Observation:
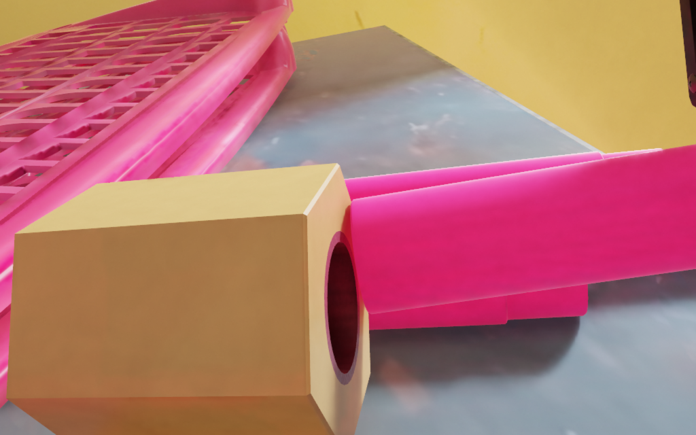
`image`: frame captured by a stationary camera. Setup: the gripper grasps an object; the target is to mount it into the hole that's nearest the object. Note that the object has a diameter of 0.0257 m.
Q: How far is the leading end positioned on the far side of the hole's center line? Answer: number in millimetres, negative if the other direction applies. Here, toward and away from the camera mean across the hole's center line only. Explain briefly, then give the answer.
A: Leading end at (361, 256), hole at (343, 306)
Gap along the axis ≈ 1.8 mm
Pushed straight in, it lands at (352, 257)
Its miss has a component of 11.4 px farther from the camera
Scale that way ≈ 1.03 px/mm
Offset = 11.4 / 1.03 = 11.1 mm
=> 11.1

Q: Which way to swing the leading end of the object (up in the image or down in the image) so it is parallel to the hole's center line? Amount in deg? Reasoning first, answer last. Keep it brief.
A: Leading end at (361, 256)
50 mm back along its center line: (591, 222)
If it were straight, that would be at (597, 243)
The difference has a component of 23.1 px up in the image
At about 4.76 px/mm, that's 23.1 / 4.76 = 4.9 mm
Its tail end leans asin(4.9 / 50) = 6° that way, so its leading end points down in the image
=> 6 deg up

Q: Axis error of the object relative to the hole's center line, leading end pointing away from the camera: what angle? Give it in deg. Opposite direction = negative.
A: -5

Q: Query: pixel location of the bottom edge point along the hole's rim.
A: (346, 373)

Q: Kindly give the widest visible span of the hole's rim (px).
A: 132

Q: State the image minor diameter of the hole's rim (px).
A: 30

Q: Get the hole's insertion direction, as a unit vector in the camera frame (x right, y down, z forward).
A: [-0.97, 0.07, 0.22]

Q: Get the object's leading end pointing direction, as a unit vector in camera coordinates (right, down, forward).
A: [-0.98, 0.15, 0.12]

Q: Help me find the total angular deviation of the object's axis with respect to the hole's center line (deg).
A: 7
